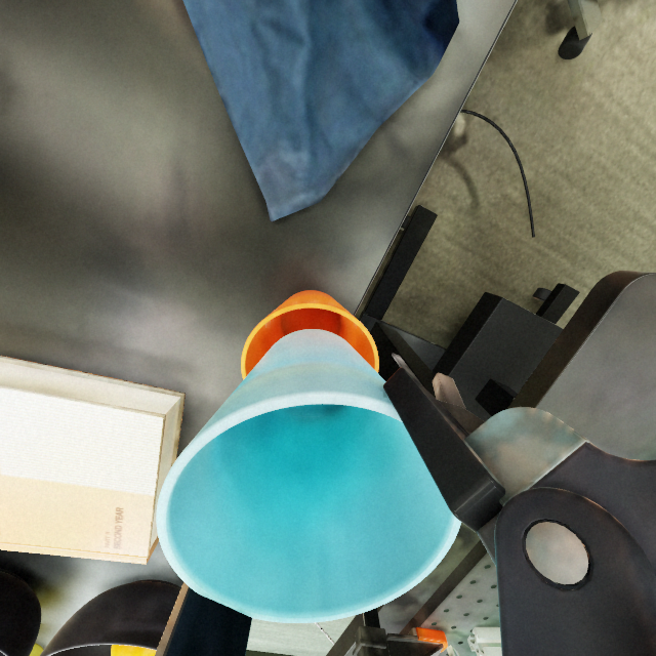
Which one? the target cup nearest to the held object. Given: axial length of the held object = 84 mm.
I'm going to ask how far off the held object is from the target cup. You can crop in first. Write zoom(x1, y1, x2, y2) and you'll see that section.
zoom(180, 276, 560, 656)
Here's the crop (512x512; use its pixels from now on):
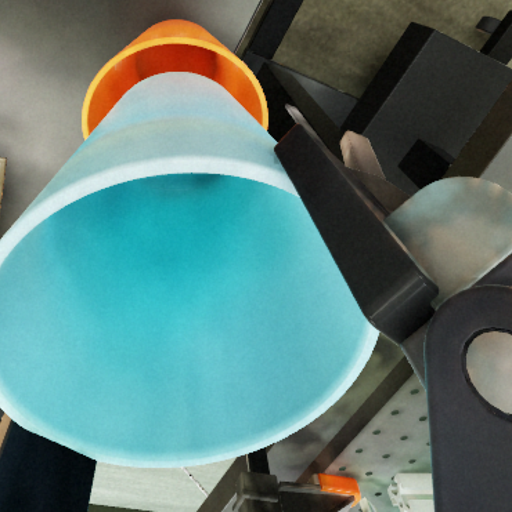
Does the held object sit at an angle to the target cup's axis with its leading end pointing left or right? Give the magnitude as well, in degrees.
Left, 1°
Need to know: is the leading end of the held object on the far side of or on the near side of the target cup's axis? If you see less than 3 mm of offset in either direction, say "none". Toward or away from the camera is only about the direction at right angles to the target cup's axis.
none
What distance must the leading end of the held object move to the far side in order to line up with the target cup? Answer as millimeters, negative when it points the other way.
-0.9
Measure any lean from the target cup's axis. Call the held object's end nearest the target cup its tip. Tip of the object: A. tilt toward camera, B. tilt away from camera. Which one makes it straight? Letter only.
A
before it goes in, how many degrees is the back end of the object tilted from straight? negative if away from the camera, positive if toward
+3°
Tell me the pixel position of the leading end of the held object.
(177, 134)
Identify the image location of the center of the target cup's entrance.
(176, 127)
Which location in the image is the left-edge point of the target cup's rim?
(87, 127)
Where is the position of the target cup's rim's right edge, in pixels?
(262, 126)
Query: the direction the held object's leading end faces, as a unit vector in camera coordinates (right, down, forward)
[-0.08, -0.30, 0.95]
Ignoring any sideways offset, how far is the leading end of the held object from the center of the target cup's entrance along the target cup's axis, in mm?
4.4 mm
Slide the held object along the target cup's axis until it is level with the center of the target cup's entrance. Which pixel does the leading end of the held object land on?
(177, 128)
